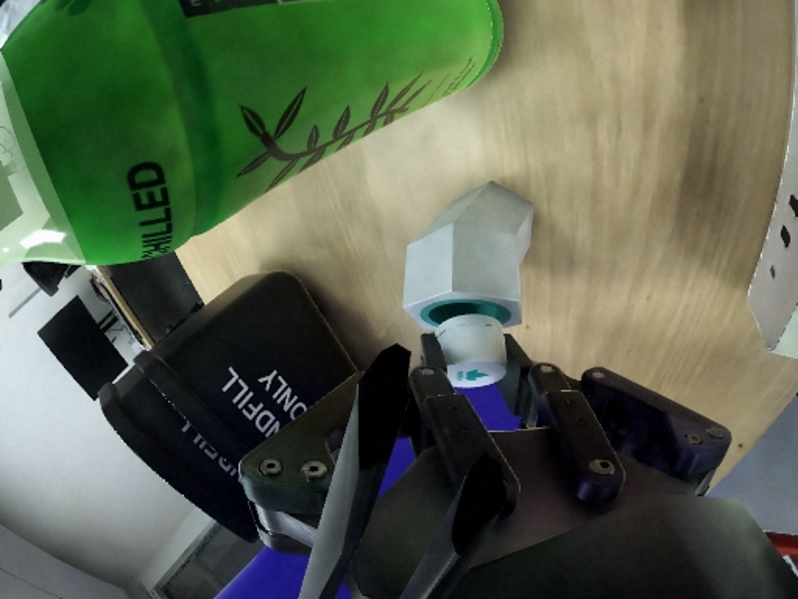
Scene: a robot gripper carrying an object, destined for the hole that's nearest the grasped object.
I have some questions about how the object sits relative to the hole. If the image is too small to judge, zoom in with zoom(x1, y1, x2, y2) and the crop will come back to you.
zoom(370, 270, 530, 430)
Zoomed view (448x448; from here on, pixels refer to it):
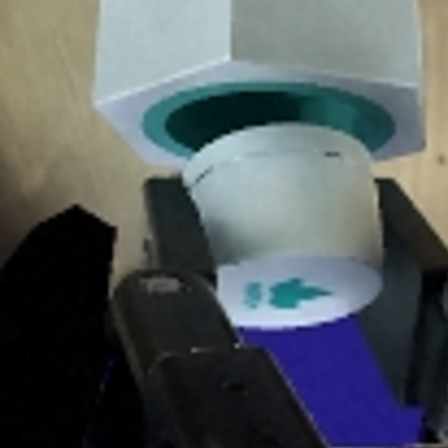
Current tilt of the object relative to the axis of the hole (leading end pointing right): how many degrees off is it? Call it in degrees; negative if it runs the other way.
-5
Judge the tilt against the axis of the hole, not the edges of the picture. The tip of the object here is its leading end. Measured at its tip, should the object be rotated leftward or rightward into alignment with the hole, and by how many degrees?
Rightward, 5°
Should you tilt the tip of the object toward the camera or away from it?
toward
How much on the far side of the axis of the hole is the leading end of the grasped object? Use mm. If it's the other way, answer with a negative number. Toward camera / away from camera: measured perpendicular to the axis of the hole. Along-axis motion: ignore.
-2.9
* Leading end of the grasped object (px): (277, 172)
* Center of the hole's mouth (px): (267, 130)
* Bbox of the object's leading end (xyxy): [183, 122, 371, 214]
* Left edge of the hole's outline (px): (164, 129)
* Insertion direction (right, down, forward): [0.08, -0.92, 0.38]
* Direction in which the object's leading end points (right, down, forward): [0.02, -0.83, 0.55]
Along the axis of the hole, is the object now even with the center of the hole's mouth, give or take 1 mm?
No
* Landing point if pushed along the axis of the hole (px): (278, 124)
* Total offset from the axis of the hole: 3.4 mm
